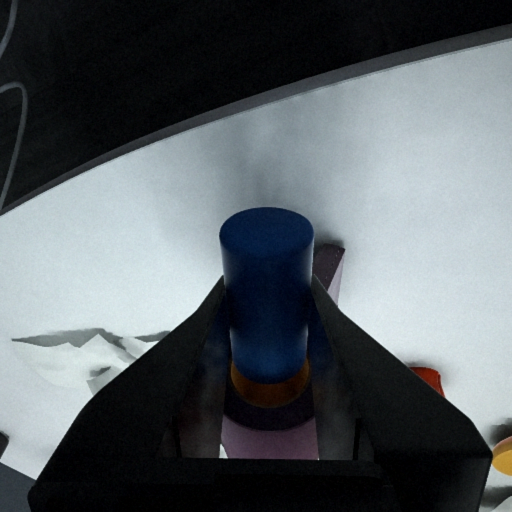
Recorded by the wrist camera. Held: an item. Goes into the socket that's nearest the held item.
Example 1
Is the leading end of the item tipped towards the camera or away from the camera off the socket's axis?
Towards
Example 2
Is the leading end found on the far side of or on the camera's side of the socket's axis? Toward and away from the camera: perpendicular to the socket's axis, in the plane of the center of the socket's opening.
Far side
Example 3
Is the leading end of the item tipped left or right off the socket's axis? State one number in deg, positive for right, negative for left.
-1
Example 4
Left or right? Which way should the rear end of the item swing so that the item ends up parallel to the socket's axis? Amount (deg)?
Left, 1°
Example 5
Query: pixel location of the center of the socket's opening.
(269, 367)
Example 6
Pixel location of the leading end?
(269, 354)
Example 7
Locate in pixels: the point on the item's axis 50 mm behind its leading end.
(267, 256)
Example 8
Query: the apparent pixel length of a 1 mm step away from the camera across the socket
2.2
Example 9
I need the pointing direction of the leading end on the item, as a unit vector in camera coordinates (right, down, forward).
[0.03, 0.80, 0.60]
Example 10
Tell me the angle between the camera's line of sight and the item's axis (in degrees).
39°
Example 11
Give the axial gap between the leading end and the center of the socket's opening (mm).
1 mm
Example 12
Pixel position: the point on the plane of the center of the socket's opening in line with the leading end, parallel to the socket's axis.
(269, 355)
